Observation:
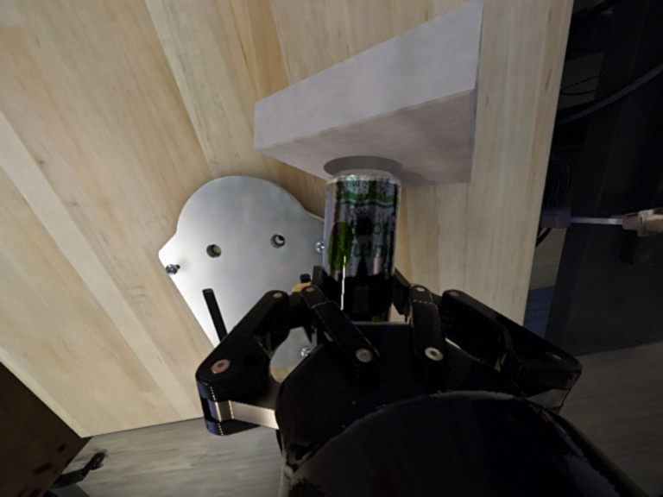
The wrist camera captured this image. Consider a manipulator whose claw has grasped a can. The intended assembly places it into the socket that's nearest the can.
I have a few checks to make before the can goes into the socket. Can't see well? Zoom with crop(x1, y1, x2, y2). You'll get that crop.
crop(220, 100, 490, 370)
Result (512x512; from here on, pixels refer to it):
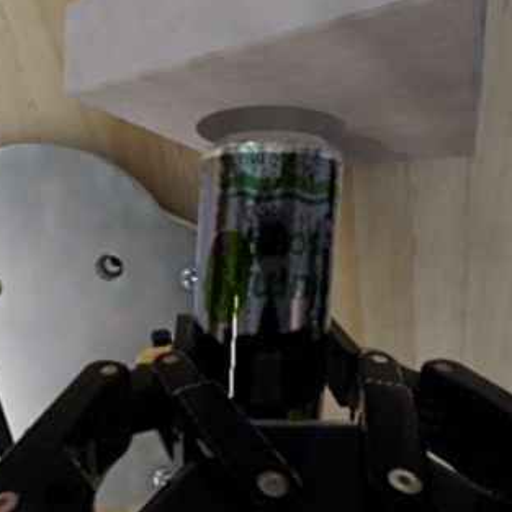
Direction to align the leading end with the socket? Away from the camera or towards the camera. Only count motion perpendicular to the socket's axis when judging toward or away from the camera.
Towards
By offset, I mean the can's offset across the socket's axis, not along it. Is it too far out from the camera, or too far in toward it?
Too far out from the camera, 4 mm.
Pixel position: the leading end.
(271, 146)
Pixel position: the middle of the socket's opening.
(269, 132)
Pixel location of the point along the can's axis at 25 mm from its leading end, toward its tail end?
(267, 213)
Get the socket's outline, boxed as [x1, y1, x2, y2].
[195, 105, 347, 151]
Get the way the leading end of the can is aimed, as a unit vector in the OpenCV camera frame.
[0.05, -0.99, -0.10]
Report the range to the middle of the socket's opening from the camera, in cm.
15.6 cm
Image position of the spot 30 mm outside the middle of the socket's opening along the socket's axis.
(264, 215)
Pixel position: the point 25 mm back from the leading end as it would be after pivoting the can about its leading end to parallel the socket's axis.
(266, 212)
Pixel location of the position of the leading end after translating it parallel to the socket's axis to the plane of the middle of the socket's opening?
(271, 136)
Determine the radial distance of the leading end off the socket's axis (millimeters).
5
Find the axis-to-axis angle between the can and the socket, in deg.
1
